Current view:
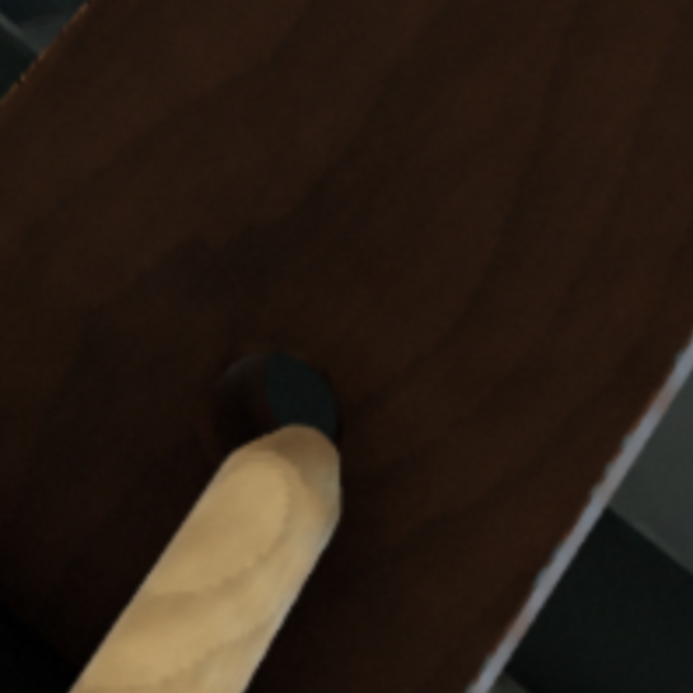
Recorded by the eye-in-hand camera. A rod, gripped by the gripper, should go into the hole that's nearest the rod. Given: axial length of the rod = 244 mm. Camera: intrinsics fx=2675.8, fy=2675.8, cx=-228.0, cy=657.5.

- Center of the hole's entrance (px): (269, 418)
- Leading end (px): (300, 461)
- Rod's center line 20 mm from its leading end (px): (217, 595)
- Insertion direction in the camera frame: [0.50, -0.28, 0.82]
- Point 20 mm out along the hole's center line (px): (154, 488)
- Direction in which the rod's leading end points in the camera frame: [0.40, -0.45, 0.80]
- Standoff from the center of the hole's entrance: 3.9 mm
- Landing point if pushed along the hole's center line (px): (320, 448)

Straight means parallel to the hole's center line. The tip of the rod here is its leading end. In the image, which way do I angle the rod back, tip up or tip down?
Tip down

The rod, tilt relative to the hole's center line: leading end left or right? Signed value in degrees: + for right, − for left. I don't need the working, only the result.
-6

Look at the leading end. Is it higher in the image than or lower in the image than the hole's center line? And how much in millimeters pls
Lower, 1.5 mm

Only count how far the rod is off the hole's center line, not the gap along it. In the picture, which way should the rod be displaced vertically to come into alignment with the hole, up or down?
Up
